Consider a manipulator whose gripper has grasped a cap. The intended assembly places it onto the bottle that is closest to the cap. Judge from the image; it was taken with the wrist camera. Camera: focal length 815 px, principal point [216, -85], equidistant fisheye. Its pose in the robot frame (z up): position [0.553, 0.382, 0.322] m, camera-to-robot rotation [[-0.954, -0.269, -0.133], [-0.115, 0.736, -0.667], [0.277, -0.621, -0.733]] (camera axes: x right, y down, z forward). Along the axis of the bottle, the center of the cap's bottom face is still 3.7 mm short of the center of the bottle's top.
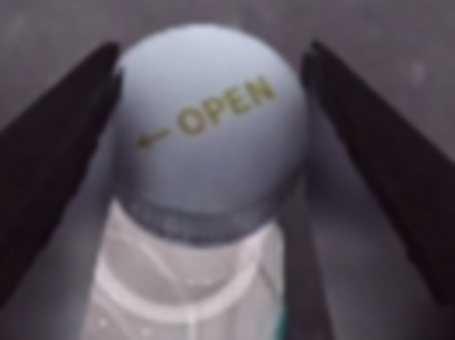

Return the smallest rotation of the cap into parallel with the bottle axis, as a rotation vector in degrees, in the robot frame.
[2, -13, 0]
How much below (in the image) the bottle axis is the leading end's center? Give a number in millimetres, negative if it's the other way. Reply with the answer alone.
-7.0
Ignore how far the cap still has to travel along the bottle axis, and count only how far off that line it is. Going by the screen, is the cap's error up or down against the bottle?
The error is up on the screen.
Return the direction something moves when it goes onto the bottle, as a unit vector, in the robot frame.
[0.00, 0.00, -1.00]
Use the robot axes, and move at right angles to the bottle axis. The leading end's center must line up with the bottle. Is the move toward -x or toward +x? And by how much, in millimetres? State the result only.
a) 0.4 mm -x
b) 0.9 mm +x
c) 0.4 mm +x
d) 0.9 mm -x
d
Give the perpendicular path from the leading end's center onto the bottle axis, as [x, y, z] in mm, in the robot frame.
[-0.9, 6.9, 0.0]
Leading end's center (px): [200, 156]
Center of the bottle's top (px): [194, 206]
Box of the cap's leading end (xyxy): [102, 71, 298, 249]
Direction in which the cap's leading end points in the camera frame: [-0.05, 0.64, 0.77]
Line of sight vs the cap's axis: 23 deg
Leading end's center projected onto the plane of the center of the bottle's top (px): [194, 164]
